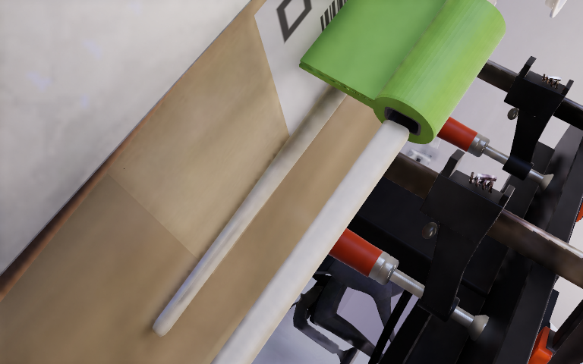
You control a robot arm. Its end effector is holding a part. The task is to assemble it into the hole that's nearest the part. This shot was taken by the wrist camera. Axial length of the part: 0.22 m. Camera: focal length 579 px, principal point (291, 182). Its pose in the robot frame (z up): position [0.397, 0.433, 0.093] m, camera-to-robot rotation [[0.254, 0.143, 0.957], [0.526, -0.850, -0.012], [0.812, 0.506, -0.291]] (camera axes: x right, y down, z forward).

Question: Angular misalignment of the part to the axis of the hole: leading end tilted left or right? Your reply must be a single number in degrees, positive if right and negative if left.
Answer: 0
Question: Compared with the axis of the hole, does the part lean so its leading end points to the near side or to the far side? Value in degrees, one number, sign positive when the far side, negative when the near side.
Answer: 12
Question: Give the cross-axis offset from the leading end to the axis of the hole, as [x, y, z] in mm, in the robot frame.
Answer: [-0.2, 0.0, 0.0]
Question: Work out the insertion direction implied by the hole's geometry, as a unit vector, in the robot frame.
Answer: [0.28, 0.96, 0.00]
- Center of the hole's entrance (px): (402, 121)
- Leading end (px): (397, 128)
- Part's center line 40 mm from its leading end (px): (282, 293)
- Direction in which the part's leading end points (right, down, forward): [0.54, -0.70, 0.46]
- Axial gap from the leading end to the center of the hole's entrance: 1.9 mm
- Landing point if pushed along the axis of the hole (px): (402, 121)
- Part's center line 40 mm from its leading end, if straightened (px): (275, 300)
